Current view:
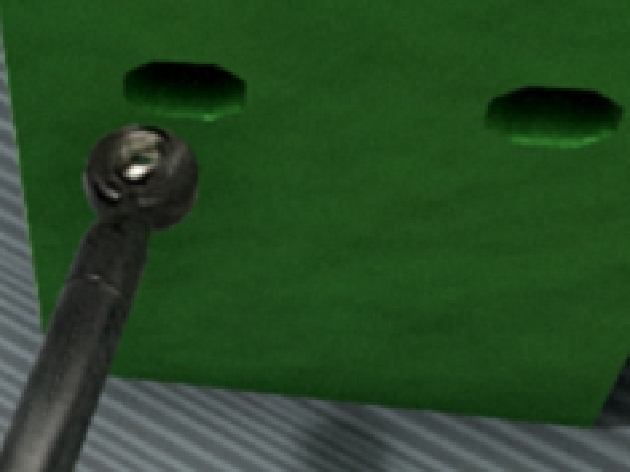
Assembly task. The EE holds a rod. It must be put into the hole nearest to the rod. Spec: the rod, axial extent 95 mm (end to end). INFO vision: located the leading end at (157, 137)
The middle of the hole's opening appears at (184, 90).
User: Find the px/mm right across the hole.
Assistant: 11.4

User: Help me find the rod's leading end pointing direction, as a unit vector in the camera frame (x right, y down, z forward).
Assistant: [0.34, -0.74, 0.58]

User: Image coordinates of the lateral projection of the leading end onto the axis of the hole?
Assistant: (177, 146)

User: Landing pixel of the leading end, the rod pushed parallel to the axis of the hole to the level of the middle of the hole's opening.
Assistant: (164, 81)

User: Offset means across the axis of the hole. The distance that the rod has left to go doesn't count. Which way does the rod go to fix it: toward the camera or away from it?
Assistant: Away from the camera, 1 mm.

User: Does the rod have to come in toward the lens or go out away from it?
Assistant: out

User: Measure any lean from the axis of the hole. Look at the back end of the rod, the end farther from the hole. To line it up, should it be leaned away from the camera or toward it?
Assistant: Away

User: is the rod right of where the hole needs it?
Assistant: no

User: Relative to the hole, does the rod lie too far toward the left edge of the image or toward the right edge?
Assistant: It lies too far toward the left edge.
